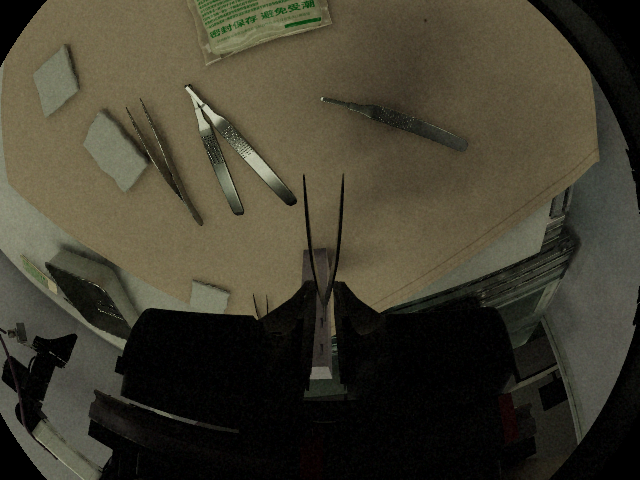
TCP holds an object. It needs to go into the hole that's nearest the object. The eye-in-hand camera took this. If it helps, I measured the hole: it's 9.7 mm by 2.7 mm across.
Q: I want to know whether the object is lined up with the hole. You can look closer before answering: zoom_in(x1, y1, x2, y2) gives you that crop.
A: zoom_in(270, 250, 370, 350)
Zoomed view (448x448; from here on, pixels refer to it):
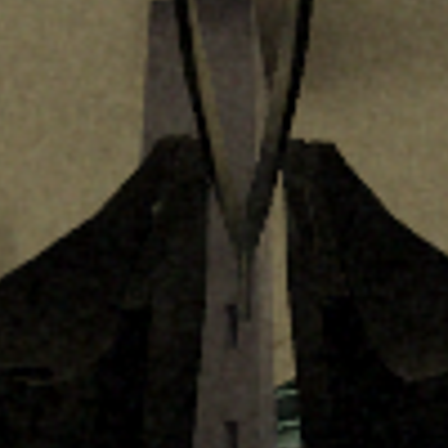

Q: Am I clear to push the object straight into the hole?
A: Not yet. Tilt the object's tail end 4° to the left and 11° further from the camera, pivoting on its leading end. Move the object 3.2 mm to the left and 2.3 mm further from the camera. Then guide it straight in.

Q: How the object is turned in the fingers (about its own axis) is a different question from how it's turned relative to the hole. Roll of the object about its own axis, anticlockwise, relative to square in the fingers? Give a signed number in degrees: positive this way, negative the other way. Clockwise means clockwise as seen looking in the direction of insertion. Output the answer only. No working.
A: +1
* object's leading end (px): [244, 307]
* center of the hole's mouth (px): [230, 326]
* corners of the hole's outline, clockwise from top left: [222, 303], [237, 302], [238, 349], [222, 350]
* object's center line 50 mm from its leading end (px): [243, 191]
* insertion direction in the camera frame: [0.12, 0.72, 0.69]
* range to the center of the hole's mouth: 20.7 cm
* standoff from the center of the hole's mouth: 10.0 mm
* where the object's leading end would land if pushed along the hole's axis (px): [250, 333]
